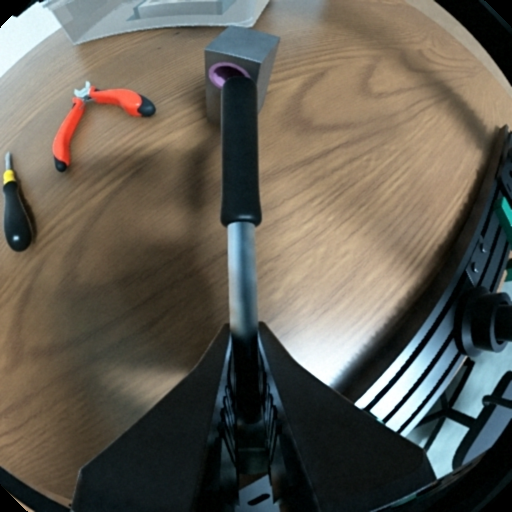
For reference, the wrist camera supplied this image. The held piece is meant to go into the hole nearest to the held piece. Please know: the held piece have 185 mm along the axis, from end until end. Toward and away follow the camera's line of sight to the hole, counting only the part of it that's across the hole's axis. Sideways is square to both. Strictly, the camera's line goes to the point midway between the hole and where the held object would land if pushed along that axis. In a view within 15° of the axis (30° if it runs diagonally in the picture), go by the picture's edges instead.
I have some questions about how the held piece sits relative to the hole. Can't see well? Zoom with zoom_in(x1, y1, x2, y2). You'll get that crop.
zoom_in(130, 40, 300, 210)
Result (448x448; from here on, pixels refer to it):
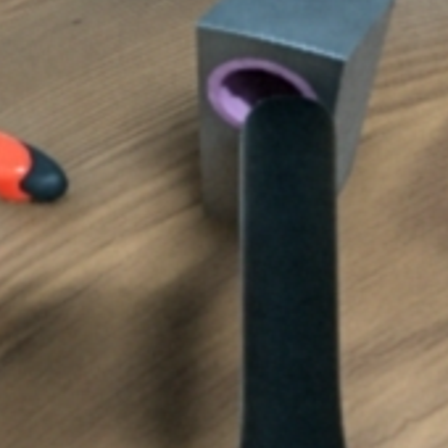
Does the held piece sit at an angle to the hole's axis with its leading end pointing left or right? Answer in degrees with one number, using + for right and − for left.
-18.9
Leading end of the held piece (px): (289, 116)
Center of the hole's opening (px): (262, 100)
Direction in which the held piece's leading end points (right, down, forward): [-0.03, -0.98, 0.18]
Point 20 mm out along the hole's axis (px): (222, 155)
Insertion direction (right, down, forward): [0.34, -0.92, 0.18]
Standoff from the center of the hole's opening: 3 mm
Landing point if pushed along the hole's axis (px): (295, 108)
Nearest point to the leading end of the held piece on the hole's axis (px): (256, 109)
